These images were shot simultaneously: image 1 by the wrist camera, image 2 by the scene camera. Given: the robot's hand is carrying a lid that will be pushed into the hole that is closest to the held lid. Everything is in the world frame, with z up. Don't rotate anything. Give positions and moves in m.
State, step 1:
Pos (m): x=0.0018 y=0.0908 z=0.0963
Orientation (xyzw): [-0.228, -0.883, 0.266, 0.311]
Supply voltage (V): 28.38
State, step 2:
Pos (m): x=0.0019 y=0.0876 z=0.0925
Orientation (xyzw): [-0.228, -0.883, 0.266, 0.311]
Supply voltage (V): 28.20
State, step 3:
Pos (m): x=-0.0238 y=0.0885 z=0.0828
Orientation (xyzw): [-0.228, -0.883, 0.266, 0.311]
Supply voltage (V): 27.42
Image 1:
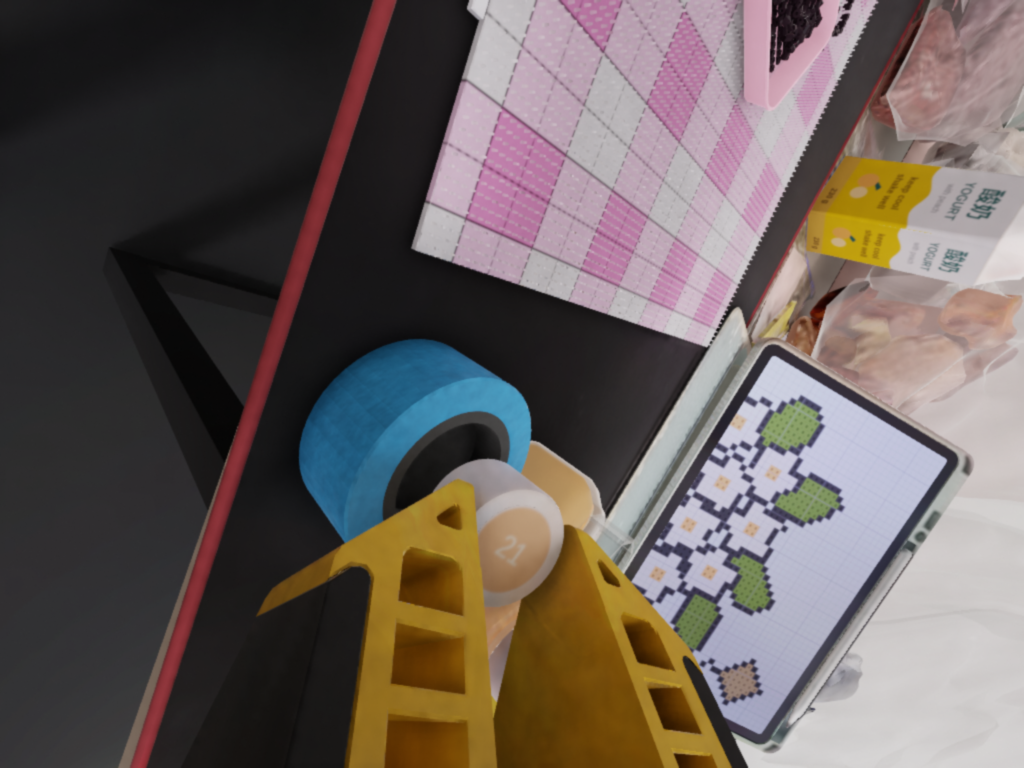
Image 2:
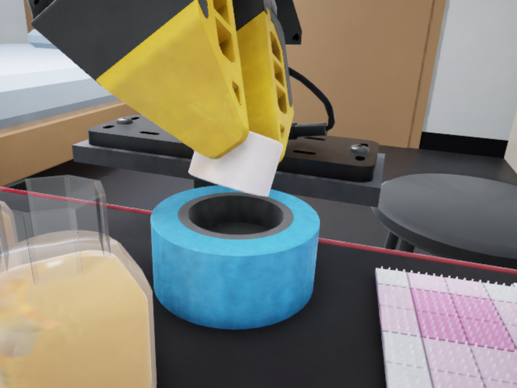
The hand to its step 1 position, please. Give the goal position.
x=0.0018 y=0.0908 z=0.0963

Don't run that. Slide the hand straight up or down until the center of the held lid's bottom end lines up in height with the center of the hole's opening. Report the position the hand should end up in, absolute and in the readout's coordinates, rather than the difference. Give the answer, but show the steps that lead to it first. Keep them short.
Now at x=-0.0238 y=0.0885 z=0.0828
Move by x=0.0000 y=0.0000 z=-0.0106
x: -0.0238 + 0.0000 = -0.0238
y: 0.0885 + 0.0000 = 0.0885
z: 0.0828 - 0.0106 = 0.0722
Answer: x=-0.0238 y=0.0885 z=0.0722
